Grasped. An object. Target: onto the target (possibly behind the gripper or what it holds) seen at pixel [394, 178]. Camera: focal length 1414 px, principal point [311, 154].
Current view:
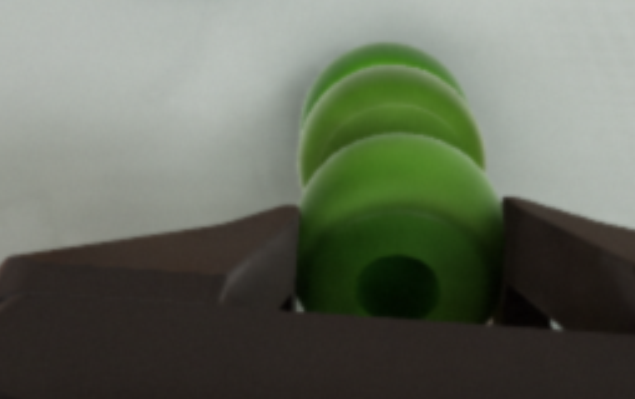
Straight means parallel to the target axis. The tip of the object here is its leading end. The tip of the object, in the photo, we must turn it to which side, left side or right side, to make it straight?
left

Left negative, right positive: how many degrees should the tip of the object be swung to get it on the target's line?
-6°

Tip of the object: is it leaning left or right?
Right.

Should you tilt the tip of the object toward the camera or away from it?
away

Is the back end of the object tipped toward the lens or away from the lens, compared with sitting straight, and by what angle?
Away from the lens, 14°
